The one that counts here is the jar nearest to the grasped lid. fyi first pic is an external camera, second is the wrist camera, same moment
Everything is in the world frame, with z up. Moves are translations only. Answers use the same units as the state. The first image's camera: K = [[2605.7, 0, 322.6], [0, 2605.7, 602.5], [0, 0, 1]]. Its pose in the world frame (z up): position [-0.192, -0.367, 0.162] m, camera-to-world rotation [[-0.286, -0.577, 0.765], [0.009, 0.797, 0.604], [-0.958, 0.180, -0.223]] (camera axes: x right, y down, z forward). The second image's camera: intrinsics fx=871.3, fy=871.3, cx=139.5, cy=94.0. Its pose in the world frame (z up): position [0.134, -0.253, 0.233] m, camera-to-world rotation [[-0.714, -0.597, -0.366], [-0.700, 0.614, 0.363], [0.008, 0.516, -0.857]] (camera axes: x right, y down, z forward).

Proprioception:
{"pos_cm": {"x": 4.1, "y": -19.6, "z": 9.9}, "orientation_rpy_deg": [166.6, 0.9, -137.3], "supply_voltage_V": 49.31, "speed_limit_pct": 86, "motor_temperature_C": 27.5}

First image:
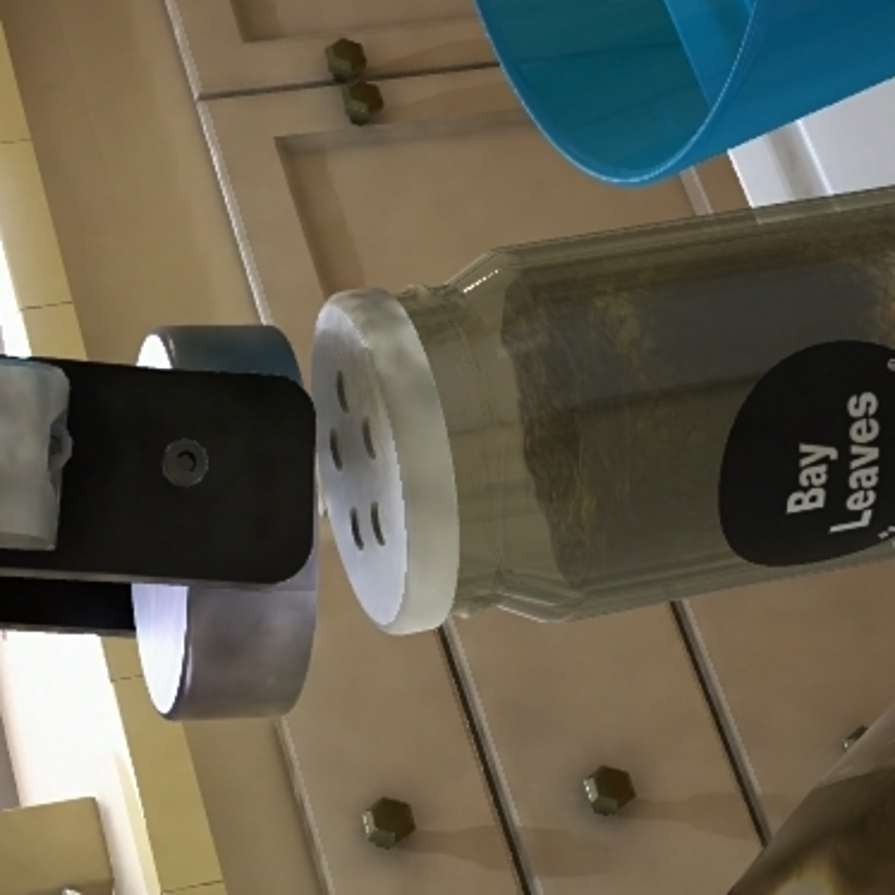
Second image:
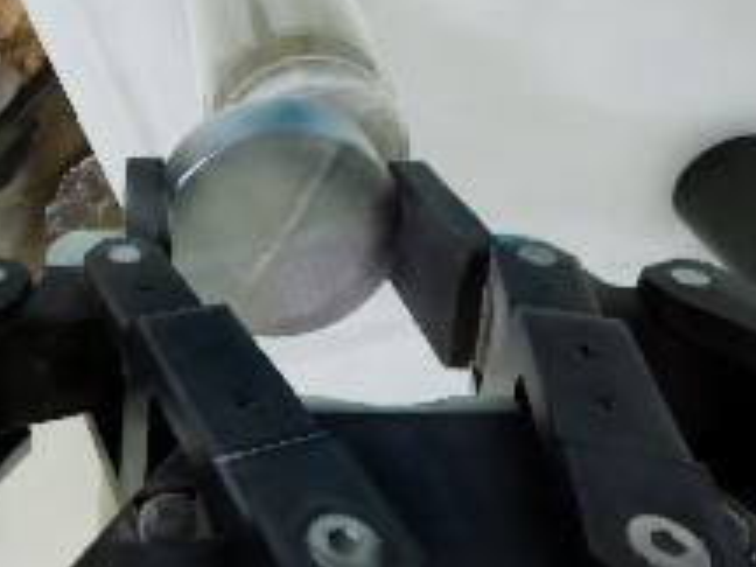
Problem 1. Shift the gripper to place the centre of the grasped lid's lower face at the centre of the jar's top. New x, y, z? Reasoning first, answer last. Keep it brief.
Now at {"x": 4.1, "y": -19.6, "z": 9.9}
Move by {"x": -0.5, "y": -0.9, "z": -0.8}
x: 4.1 - 0.5 = 3.6
y: -19.6 - 0.9 = -20.5
z: 9.9 - 0.8 = 9.1
So: {"x": 3.6, "y": -20.5, "z": 9.1}
